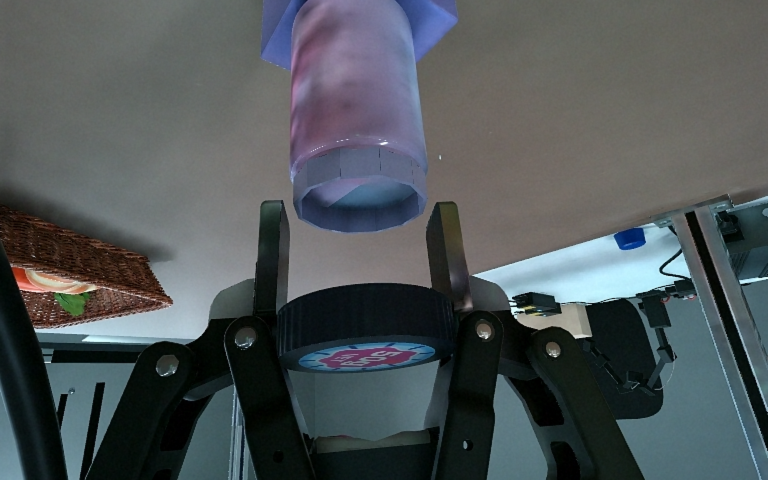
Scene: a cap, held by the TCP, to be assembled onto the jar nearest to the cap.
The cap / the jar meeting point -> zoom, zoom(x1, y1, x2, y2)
zoom(180, 110, 480, 410)
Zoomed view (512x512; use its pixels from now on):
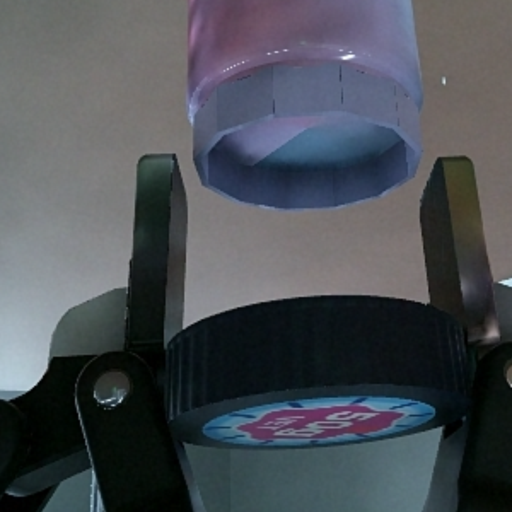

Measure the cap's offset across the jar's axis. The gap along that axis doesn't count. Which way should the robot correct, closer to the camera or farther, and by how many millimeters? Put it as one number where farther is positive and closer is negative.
+2.9 mm

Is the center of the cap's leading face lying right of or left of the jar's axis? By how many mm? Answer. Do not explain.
0.3 mm left

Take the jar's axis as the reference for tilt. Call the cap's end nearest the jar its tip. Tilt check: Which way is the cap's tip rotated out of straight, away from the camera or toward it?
The tip is rotated 5° away from the camera.

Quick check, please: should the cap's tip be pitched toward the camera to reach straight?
Yes

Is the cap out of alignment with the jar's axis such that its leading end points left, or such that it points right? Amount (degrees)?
1 degree left

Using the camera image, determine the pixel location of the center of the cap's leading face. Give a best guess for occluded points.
[316, 346]

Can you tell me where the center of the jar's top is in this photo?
[308, 168]

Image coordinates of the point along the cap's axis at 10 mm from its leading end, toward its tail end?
[319, 402]

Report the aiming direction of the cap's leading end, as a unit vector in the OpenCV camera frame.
[-0.08, -0.89, 0.45]

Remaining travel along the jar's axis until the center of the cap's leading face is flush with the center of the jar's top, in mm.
36.3 mm

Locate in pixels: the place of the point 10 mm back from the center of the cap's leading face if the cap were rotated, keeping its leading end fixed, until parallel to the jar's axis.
[319, 403]

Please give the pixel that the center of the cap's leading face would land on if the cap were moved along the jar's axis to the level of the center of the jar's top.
[306, 162]
